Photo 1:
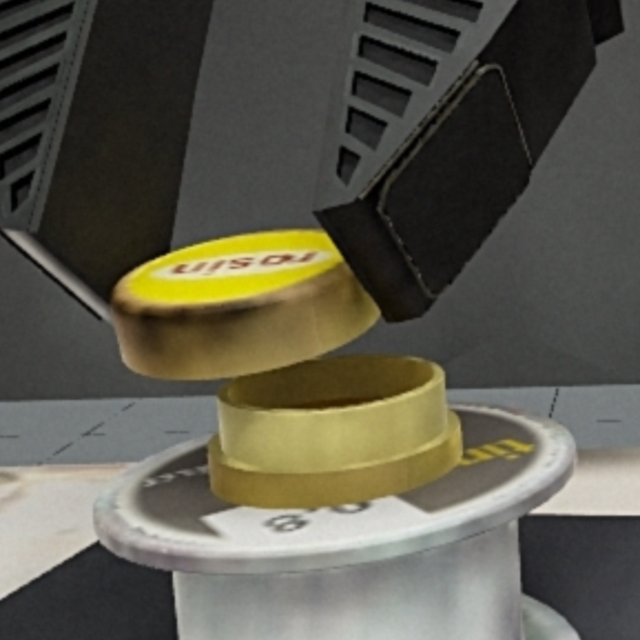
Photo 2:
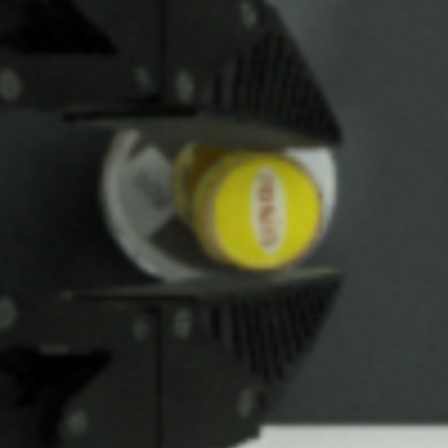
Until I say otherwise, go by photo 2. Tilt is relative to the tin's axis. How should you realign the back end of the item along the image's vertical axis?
Tilt it up
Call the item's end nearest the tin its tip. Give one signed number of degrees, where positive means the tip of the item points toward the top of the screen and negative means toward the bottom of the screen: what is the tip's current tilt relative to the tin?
2
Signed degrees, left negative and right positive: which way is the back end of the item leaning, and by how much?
+9°
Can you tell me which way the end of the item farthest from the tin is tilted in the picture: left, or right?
Right
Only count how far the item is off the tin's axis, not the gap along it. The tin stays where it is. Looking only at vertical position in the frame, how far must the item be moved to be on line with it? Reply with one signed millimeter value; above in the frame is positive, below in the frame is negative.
+8 mm
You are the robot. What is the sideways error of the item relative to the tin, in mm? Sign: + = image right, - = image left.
+2 mm
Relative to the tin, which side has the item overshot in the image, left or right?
Right
